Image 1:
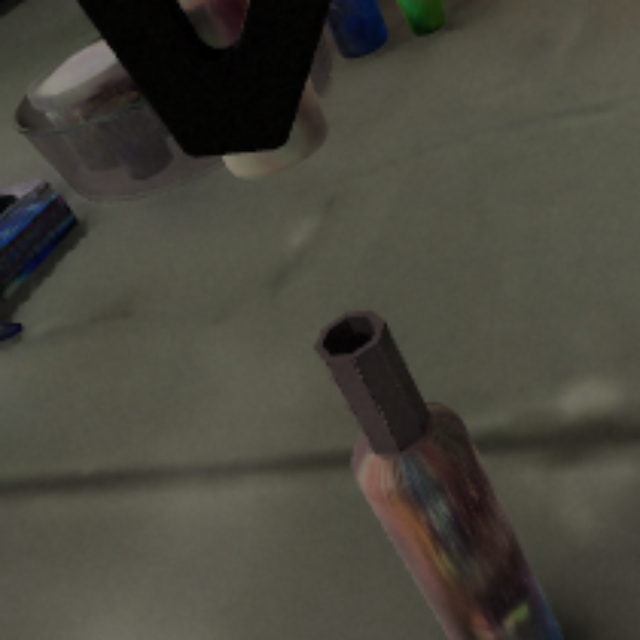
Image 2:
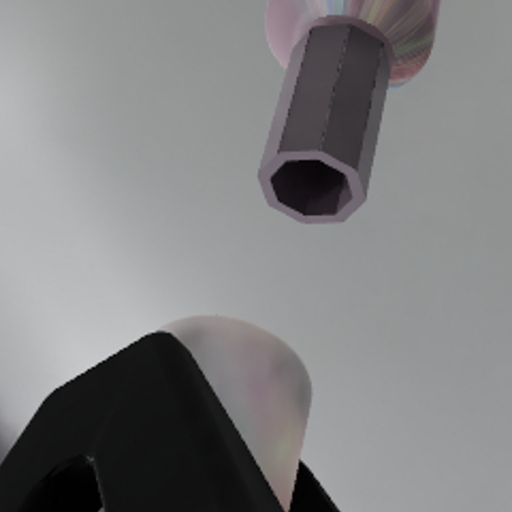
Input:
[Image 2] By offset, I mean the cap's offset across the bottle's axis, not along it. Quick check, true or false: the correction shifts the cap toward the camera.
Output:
False

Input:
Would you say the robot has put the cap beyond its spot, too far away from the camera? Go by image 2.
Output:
No

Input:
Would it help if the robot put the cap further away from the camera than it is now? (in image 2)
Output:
Yes

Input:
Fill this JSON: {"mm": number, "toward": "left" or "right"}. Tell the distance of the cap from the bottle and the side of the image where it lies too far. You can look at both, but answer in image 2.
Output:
{"mm": 3.9, "toward": "left"}

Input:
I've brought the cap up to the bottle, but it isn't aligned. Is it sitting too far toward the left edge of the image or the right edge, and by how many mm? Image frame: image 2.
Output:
The left edge, 3.9 mm

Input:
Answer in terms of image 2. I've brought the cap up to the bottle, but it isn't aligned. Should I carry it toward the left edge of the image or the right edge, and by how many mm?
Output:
The right edge, 3.9 mm

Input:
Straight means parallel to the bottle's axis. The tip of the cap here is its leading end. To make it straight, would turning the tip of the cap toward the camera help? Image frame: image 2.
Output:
Yes

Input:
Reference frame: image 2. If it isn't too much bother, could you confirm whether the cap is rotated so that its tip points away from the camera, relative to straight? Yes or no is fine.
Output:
Yes

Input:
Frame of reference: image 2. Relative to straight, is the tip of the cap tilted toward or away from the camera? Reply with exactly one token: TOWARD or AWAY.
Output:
AWAY
